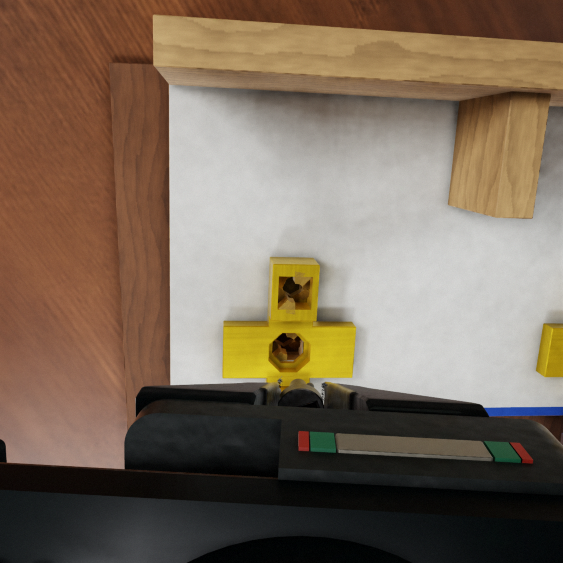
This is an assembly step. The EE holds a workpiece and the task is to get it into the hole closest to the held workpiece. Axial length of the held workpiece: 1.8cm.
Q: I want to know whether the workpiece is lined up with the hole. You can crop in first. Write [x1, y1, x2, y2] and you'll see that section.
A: [220, 300, 330, 410]
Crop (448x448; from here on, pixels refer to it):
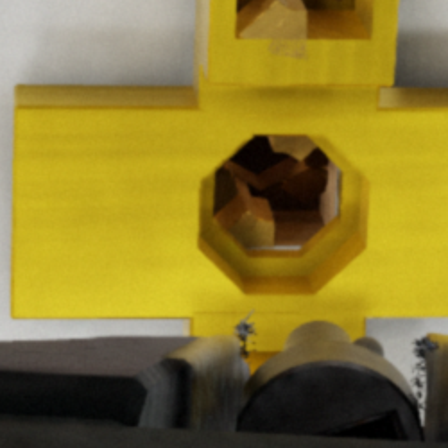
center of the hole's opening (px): (284, 214)
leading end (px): (317, 346)
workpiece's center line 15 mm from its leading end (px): (326, 430)
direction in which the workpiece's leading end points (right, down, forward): [-0.02, -0.25, 0.97]
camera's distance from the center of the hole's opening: 20.2 cm
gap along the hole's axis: 0.0157 m
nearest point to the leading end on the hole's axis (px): (307, 283)
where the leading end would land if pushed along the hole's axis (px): (293, 273)
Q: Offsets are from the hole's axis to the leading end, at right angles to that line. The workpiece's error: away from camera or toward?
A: Away from the camera.
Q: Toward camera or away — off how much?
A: 5.6 mm away from the camera.
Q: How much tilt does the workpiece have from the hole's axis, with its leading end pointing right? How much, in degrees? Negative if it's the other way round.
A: +5.2
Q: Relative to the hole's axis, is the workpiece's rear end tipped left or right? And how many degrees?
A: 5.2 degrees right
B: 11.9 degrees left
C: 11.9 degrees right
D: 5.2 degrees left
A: D
